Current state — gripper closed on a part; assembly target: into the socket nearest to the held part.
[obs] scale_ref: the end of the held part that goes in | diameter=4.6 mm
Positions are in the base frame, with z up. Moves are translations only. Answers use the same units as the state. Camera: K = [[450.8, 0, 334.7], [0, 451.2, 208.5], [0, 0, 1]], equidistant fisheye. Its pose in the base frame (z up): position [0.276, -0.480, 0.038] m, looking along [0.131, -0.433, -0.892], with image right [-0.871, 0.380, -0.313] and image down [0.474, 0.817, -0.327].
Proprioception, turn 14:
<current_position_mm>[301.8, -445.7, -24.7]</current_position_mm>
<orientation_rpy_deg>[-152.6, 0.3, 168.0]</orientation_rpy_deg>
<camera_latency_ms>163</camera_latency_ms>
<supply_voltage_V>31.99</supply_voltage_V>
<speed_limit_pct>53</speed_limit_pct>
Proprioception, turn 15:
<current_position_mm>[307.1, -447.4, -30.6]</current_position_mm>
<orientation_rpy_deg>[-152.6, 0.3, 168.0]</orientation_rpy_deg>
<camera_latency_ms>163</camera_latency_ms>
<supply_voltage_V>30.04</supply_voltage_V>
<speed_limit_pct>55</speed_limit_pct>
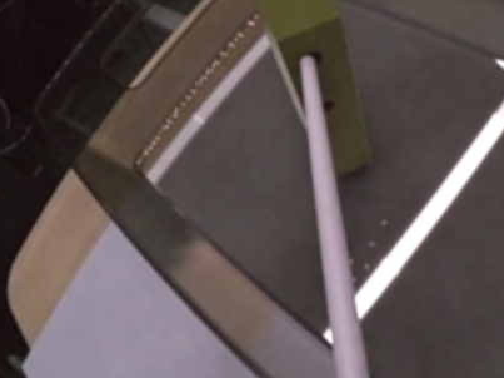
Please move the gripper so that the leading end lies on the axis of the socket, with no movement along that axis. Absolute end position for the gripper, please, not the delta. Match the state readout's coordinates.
[305.9, -447.4, -33.4]

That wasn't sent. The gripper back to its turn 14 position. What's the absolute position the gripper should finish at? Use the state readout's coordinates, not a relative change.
[301.8, -445.7, -24.7]

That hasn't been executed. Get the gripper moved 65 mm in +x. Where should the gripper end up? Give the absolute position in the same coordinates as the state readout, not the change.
[372.1, -447.4, -30.6]
